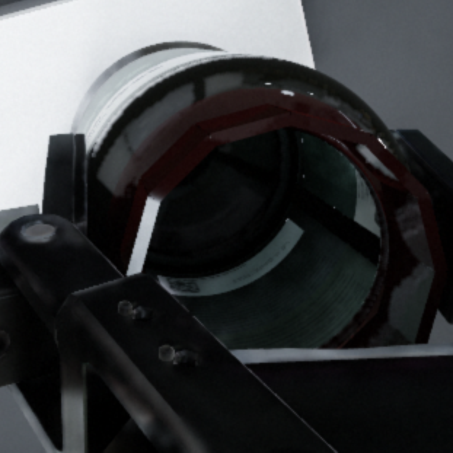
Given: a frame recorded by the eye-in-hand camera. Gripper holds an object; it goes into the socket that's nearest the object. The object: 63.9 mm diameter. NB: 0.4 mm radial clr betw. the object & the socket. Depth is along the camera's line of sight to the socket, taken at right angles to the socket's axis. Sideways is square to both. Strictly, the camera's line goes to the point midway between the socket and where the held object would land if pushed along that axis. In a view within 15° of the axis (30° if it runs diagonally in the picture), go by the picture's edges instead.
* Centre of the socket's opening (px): (177, 148)
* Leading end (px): (182, 158)
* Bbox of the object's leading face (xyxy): [78, 53, 285, 261]
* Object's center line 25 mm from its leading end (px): (196, 173)
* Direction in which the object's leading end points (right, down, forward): [-0.05, -0.06, 1.00]
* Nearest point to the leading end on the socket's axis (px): (181, 155)
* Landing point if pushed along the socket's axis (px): (179, 151)

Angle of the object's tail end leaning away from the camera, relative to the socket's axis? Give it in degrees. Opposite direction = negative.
-8

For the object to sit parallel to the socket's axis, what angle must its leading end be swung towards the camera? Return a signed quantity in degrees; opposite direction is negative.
8

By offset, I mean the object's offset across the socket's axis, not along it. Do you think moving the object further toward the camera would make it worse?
No

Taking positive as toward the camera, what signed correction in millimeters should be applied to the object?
+0.9 mm

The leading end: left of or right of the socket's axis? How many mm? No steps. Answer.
0.0 mm
